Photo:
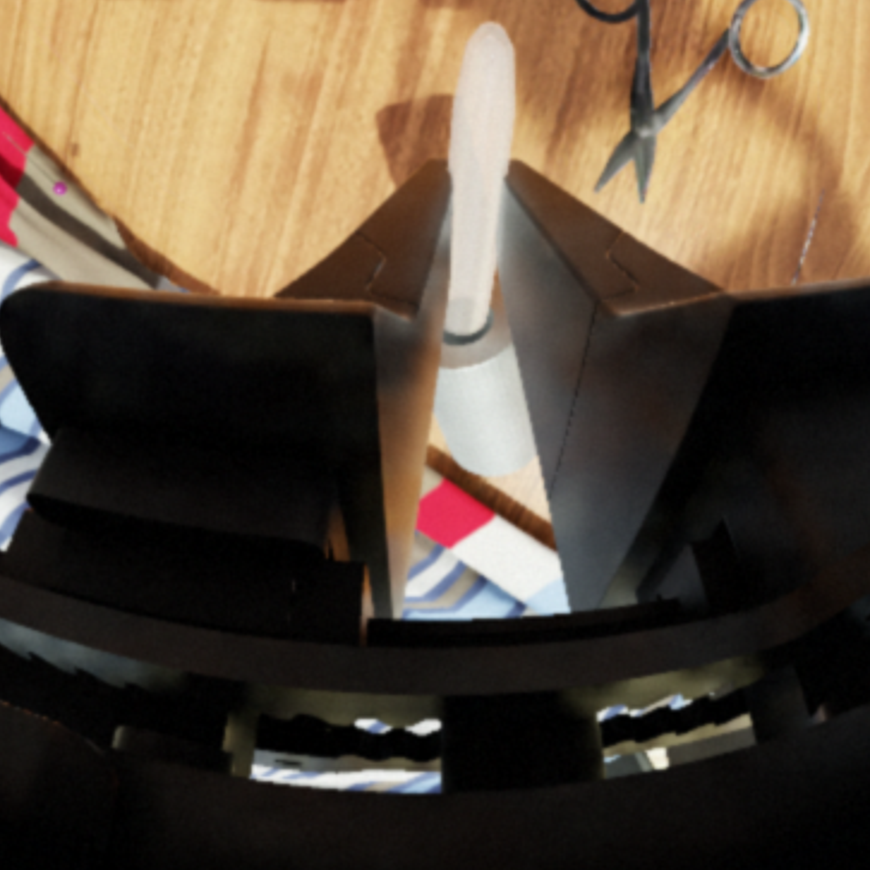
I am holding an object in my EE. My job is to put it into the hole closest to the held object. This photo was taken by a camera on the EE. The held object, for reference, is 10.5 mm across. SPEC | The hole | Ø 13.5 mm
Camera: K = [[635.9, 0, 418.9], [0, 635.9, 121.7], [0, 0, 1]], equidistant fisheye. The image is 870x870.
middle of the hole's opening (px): (462, 320)
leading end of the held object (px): (461, 313)
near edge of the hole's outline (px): (469, 344)
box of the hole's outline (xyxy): [430, 297, 494, 345]
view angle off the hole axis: 43 degrees
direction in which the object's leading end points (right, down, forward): [-0.01, 0.77, 0.64]
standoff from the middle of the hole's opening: 2 mm
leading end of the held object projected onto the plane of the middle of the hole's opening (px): (463, 320)
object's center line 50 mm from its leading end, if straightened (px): (399, 107)
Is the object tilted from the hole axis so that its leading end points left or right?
left
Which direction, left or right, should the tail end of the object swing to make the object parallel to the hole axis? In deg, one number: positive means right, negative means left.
-13
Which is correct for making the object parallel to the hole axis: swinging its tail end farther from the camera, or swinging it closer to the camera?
farther
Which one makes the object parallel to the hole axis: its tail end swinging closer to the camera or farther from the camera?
farther
